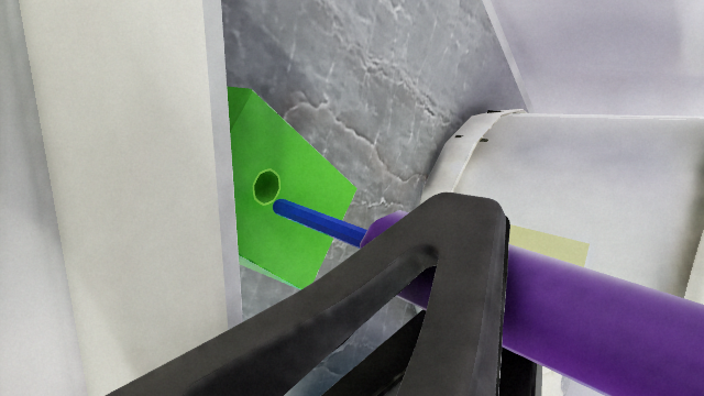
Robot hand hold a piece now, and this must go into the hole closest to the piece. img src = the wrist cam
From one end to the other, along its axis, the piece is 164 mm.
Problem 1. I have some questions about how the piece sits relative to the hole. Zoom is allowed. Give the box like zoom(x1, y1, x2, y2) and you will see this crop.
zoom(220, 120, 350, 250)
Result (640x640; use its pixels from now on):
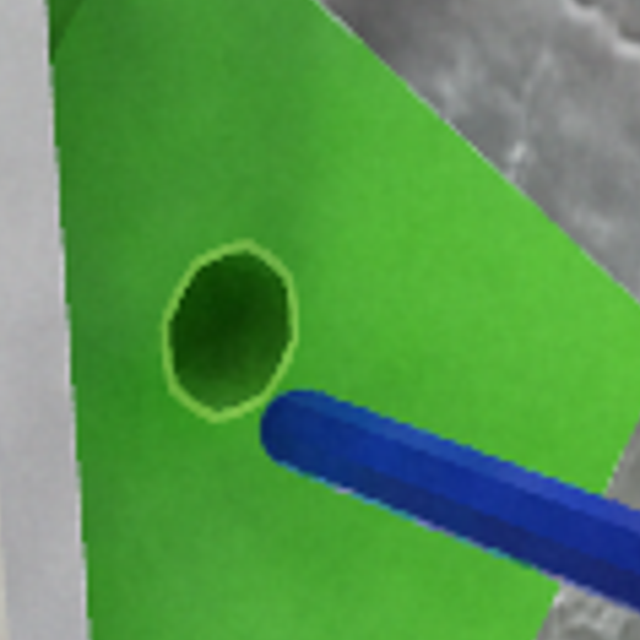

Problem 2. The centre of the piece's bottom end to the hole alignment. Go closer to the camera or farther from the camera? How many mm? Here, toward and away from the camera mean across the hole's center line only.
closer, 3.5 mm

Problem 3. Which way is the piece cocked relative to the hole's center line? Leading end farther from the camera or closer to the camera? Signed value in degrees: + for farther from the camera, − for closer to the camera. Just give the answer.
8

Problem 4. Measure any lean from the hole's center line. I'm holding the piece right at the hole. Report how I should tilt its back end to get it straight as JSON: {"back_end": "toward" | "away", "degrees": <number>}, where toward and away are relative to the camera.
{"back_end": "away", "degrees": 8}

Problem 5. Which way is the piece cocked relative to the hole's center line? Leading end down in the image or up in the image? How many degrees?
up, 3°

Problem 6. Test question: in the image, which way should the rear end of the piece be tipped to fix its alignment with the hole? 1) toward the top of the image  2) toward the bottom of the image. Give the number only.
1

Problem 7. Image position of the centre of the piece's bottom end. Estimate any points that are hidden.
(277, 420)

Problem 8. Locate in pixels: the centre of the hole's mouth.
(231, 331)

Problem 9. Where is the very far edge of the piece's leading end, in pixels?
(306, 428)

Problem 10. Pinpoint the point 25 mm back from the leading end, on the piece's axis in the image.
(536, 522)

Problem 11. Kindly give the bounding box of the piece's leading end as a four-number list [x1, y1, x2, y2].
[245, 384, 308, 457]

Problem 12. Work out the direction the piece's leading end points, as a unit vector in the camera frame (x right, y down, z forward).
[-0.66, -0.21, 0.72]

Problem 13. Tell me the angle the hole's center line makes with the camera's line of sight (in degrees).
43°

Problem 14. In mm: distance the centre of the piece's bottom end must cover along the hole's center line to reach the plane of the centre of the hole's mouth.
2.4 mm

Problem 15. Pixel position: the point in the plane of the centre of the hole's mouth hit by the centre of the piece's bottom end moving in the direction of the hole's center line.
(251, 413)

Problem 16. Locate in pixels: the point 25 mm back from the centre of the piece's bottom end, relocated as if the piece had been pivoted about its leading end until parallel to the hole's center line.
(585, 511)
